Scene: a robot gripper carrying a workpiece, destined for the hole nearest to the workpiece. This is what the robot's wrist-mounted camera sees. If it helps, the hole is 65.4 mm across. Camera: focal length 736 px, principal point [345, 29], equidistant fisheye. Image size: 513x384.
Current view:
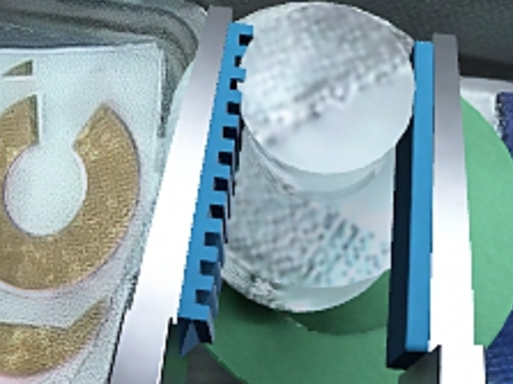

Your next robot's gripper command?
Swing the workpiece's top 13° left and 3° up in the image, pivoting on its bottom. Move the workpiece 10.3 mm right and 4.0 mm down in the image. Then slide it straight in.
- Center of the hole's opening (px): [342, 229]
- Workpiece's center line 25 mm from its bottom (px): [303, 191]
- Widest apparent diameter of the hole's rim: 212 px
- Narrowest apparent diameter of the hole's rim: 203 px
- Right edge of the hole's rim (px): [450, 225]
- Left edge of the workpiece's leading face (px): [194, 203]
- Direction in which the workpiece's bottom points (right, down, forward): [-0.09, 0.39, 0.91]

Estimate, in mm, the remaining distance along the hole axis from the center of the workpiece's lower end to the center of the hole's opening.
Unclear when looking along the axis: roughly 0 to 23 mm. A side view would help.
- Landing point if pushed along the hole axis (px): [309, 217]
